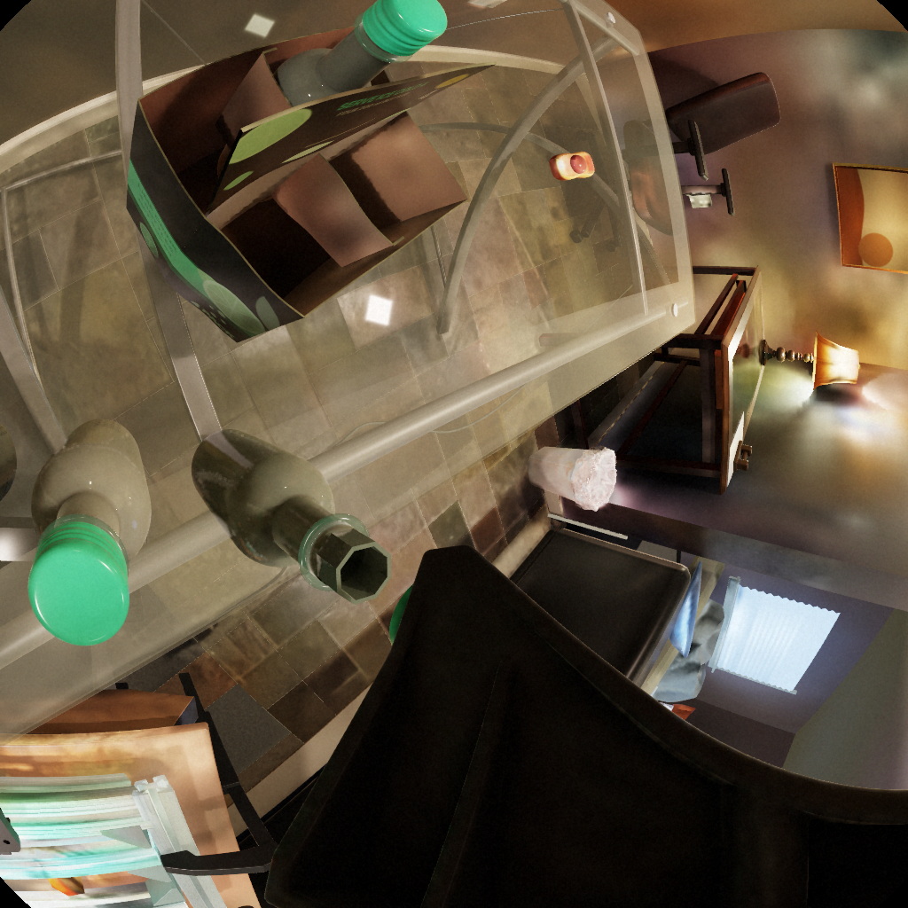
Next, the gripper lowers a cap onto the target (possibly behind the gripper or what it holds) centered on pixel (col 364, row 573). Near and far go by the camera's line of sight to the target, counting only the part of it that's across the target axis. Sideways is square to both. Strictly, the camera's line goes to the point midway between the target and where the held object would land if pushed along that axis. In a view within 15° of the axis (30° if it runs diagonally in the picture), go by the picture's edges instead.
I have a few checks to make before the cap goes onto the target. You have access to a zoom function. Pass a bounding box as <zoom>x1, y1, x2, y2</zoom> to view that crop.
<zoom>270, 500, 500, 730</zoom>
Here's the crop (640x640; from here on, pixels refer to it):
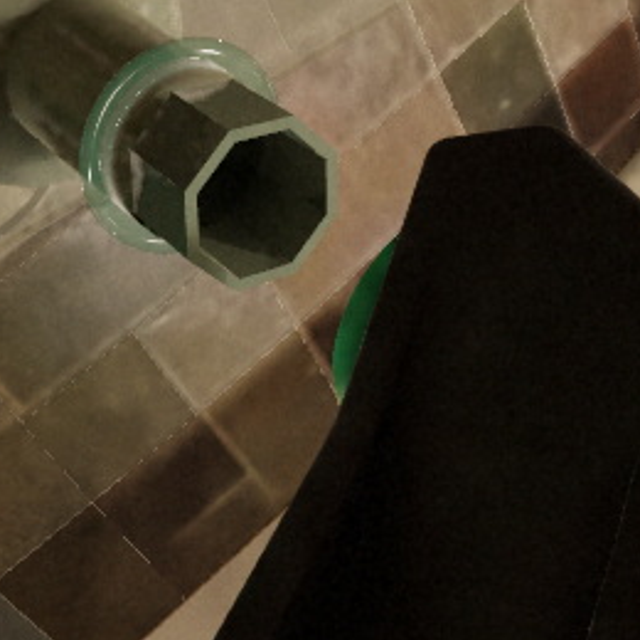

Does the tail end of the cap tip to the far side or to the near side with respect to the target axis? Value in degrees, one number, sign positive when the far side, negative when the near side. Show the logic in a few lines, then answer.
If it were straight, the cap would be seen about 51° from end-on
It's seen about 52° from end-on
Its tail end leans 52 - 51 = 1° to the far side, so its leading end points to the near side
Final answer: +1

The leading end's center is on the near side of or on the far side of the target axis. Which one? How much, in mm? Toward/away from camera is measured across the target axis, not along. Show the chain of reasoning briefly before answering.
Leading end at (443, 320), target at (264, 205)
Gap along the axis ≈ 26.2 mm
Pushed straight on, it lands at (284, 214)
Its miss has a component of 22.4 px to the far side
Scale that way ≈ 7.14 px/mm
Offset = 22.4 / 7.14 = 3.1 mm
Final answer: far side, 3.1 mm

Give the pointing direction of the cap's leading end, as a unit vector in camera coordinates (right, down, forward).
[-0.69, -0.19, 0.70]
